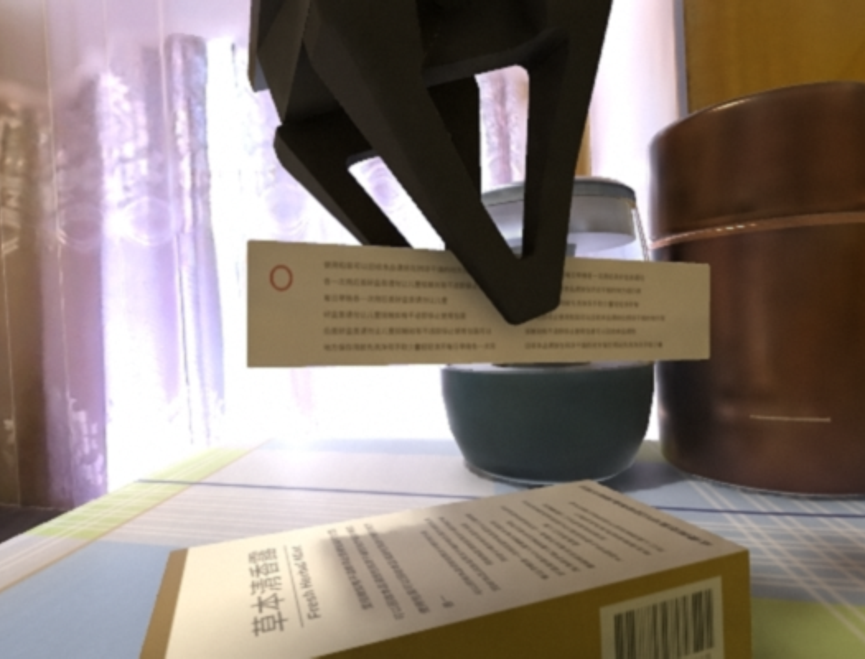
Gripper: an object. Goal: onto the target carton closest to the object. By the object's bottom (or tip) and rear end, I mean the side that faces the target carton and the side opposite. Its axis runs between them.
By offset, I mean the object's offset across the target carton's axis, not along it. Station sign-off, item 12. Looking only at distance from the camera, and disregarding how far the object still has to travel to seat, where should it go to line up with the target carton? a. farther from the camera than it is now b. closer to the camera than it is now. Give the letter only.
b

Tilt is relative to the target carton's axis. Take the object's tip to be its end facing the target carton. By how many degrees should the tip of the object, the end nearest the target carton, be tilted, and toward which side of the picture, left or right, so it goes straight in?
3° to the right

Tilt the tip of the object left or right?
Right

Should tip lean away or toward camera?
away

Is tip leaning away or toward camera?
toward

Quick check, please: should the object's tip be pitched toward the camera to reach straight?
No

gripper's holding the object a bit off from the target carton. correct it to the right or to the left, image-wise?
to the left

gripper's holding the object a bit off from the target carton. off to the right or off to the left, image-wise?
to the right

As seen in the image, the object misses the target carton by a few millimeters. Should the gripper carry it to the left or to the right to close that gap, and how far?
To the left, 12.3 mm
